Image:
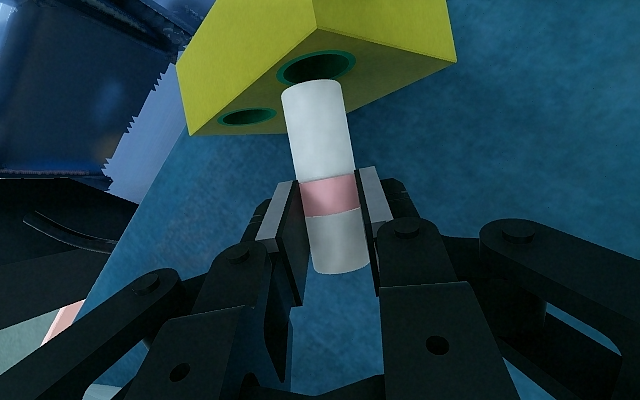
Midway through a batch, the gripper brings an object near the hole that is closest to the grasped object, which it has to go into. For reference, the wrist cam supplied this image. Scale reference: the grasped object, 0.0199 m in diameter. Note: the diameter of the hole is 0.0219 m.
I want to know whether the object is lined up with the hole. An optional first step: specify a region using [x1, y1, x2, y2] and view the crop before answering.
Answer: [40, 0, 410, 370]
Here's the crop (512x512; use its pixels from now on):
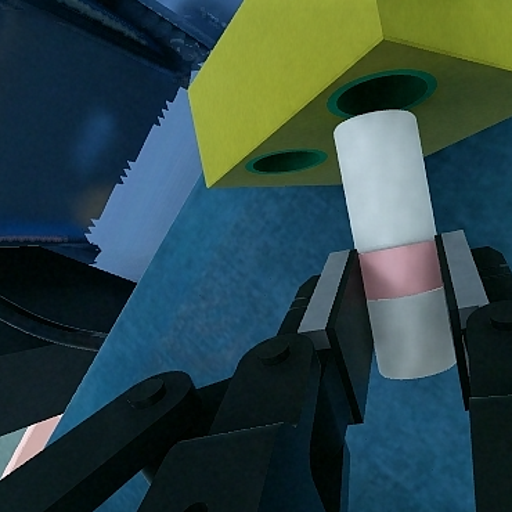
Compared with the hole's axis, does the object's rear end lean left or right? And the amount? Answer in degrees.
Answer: left, 1 degree
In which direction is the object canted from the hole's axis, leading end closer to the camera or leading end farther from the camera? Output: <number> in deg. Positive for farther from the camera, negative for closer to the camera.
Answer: -3
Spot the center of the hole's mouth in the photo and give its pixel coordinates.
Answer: (382, 97)
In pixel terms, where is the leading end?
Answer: (374, 123)
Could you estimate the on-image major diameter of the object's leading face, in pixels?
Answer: 84 px
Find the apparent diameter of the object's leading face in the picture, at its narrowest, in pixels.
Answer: 24 px
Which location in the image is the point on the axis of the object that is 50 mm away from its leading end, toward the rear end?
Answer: (411, 327)
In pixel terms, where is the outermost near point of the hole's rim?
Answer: (379, 77)
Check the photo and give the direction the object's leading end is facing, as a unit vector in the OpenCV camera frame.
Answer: [-0.18, -0.98, -0.06]
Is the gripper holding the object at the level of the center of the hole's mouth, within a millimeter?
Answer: no
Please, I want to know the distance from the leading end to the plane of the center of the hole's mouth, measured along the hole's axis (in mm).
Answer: 5.7 mm
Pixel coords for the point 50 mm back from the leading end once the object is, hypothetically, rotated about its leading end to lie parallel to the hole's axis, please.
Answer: (413, 328)
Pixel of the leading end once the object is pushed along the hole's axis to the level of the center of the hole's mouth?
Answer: (369, 99)
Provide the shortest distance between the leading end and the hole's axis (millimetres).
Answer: 3.0 mm
